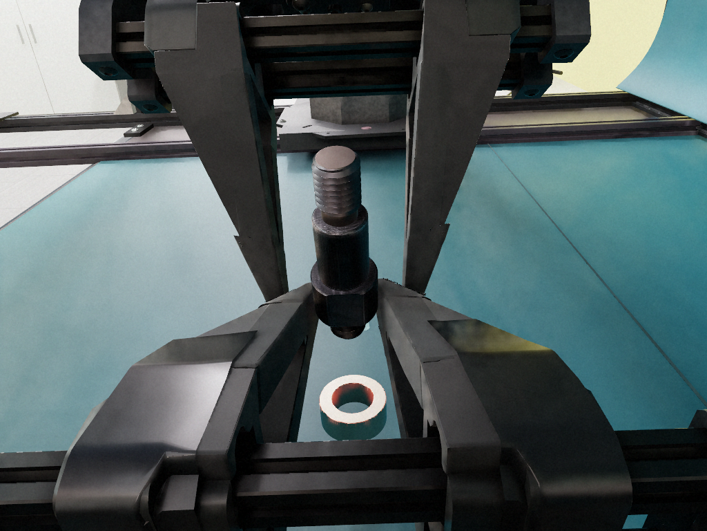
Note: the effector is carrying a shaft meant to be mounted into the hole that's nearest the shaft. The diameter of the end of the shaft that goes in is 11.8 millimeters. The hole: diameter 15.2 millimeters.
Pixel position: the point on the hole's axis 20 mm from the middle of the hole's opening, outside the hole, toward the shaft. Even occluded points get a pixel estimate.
[350, 355]
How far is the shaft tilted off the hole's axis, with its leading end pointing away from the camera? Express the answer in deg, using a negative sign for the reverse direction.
16
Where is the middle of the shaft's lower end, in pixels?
[347, 326]
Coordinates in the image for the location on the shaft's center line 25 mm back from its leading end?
[343, 275]
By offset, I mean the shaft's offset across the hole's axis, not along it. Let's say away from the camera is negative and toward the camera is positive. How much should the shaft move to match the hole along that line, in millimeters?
-2 mm
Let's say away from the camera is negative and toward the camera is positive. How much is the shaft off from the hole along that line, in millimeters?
+2 mm
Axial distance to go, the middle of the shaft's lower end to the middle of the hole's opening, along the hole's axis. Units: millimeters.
34 mm
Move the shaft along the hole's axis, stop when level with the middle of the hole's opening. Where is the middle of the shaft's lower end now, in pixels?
[352, 402]
